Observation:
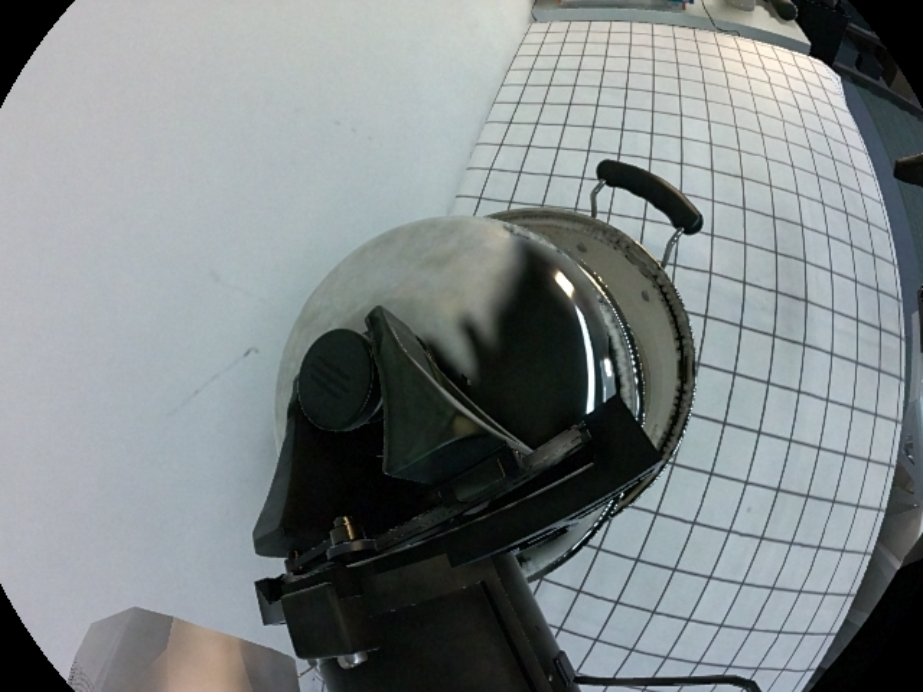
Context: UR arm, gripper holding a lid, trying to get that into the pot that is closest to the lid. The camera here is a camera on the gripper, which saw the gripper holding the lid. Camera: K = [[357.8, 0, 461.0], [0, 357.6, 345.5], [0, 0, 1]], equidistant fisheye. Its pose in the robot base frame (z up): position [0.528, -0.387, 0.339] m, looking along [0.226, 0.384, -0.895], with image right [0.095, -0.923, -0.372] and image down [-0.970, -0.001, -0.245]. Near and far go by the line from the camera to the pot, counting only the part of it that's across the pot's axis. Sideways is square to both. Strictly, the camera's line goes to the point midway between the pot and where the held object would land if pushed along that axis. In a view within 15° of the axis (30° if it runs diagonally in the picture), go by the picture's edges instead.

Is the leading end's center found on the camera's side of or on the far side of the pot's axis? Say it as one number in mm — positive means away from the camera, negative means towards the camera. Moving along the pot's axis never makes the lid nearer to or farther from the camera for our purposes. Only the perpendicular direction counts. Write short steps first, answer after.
Leading end at (429, 399), pot at (513, 360)
Gap along the axis ≈ 42.4 mm
Pushed straight in, it lands at (459, 407)
Its miss has a component of 28.7 px away from the camera
Scale that way ≈ 1.5 px/mm
Offset = 28.7 / 1.5 = 19.1 mm
So: +19.1
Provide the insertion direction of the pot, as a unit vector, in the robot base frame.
[0.00, 0.00, -1.00]
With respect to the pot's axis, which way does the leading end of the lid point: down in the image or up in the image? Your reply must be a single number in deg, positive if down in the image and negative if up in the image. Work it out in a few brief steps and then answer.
Leading end at (429, 399)
50 mm back along its center line: (374, 386)
If it were straight, that would be at (374, 385)
The difference has a component of 0.6 px down in the image
At about 2.41 px/mm, that's 0.6 / 2.41 = 0.2 mm
Its tail end leans asin(0.2 / 50) = 0° that way
So: 0
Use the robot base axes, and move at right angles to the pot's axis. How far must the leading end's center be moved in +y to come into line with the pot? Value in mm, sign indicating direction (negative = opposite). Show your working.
Move down in the image ≈ -40.8 mm, along [-0.93, 0.37, 0.00]
Move away from the camera ≈ -19.2 mm, along [0.37, 0.93, 0.00]
y: -40.8 × 0.37 + -19.2 × 0.93 = -33.0 mm
So: -33.0
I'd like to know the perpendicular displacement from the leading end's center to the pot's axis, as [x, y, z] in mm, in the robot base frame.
[30.8, -32.9, 0.0]
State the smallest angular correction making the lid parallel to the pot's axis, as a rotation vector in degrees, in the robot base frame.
[0, 0, 0]
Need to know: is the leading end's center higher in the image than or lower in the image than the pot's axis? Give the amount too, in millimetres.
lower, 40.8 mm
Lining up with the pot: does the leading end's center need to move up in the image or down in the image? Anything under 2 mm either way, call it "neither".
up
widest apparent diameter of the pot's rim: 334 px
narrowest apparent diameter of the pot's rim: 318 px
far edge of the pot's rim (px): (384, 305)
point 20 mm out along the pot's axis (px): (504, 353)
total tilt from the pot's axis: 1 degree
